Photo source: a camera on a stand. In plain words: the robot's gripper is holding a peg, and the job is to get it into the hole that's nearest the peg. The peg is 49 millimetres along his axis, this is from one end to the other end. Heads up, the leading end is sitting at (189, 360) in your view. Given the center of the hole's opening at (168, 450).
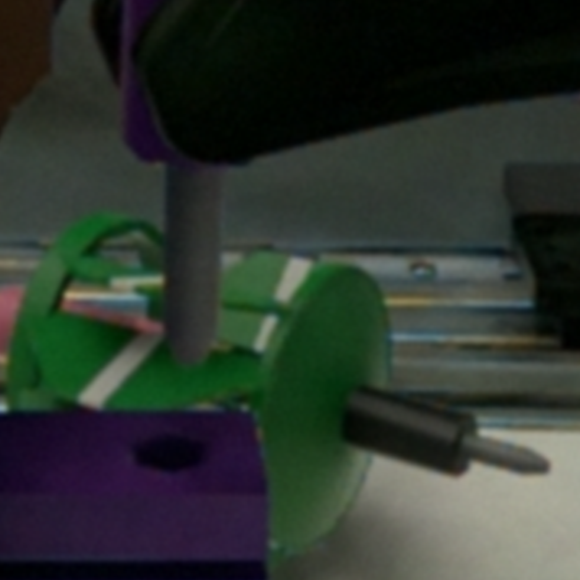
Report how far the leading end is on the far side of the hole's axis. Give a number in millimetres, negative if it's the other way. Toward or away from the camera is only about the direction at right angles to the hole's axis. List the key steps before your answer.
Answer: Leading end at (189, 360), hole at (168, 450)
Gap along the axis ≈ 11.1 mm
Pushed straight in, it lands at (189, 457)
Its miss has a component of 6.8 px to the near side
Scale that way ≈ 4.34 px/mm
Offset = 6.8 / 4.34 = 1.6 mm
=> -1.6
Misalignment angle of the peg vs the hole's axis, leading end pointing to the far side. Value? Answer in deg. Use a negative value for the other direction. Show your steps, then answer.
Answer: Leading end at (189, 360)
20 mm back along its center line: (194, 182)
If it were straight, that would be at (189, 178)
The difference has a component of 3.6 px to the near side
At about 3.16 px/mm, that's 3.6 / 3.16 = 1.1 mm
Its tail end leans asin(1.1 / 20) = 3° that way, so its leading end points to the far side
=> 3
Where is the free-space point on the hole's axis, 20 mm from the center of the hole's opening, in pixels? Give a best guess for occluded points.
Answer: (167, 274)
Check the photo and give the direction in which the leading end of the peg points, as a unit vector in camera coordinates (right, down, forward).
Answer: [0.00, 0.95, 0.31]
